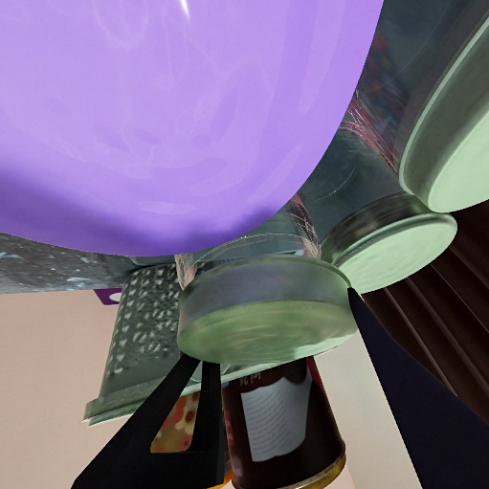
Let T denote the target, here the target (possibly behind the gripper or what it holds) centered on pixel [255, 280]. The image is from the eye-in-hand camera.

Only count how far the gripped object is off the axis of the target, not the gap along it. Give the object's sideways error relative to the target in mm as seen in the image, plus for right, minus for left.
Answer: +2 mm

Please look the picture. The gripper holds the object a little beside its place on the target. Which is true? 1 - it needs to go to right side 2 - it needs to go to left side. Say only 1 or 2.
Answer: 2

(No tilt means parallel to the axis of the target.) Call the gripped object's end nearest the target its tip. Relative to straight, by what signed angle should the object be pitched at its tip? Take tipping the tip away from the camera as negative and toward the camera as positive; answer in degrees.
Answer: +11°

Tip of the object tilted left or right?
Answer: Right
